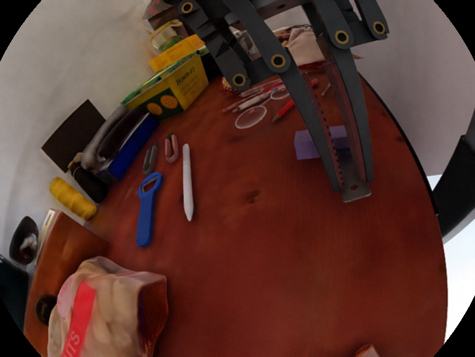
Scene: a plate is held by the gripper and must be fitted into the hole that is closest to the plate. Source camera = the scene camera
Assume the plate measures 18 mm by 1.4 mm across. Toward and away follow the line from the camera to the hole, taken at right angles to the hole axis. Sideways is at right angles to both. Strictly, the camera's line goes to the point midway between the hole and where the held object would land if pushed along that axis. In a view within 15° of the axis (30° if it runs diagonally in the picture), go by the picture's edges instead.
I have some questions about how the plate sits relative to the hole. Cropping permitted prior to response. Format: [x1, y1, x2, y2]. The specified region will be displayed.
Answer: [300, 110, 400, 210]
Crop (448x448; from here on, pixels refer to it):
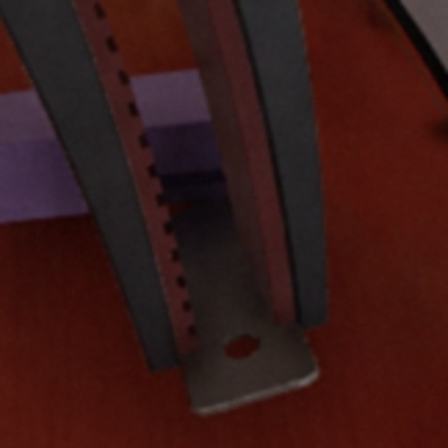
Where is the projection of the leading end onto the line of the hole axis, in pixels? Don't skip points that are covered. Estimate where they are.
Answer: [176, 185]
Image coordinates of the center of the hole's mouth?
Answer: [175, 180]
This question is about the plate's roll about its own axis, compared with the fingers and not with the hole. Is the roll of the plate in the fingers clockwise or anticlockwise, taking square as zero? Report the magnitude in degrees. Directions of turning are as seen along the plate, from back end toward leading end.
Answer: anticlockwise, 1.7°
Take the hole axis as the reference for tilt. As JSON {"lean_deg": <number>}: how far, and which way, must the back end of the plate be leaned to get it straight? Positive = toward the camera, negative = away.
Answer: {"lean_deg": 3.8}
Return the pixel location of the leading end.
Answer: [185, 210]
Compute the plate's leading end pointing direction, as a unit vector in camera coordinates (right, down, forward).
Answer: [0.26, -0.58, 0.77]
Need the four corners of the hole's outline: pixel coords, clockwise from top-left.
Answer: [120, 179], [227, 168], [228, 182], [122, 193]
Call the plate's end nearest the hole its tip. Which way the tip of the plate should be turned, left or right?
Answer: It should be turned to the right.
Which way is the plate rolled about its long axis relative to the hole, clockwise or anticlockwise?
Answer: anticlockwise
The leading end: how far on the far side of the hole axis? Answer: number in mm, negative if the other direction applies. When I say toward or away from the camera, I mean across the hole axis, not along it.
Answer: 5.1
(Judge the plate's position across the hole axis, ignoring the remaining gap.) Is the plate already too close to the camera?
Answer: No
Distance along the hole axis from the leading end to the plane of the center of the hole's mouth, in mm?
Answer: 1.9 mm
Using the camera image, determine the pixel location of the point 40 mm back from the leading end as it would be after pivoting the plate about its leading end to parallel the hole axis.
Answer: [227, 347]
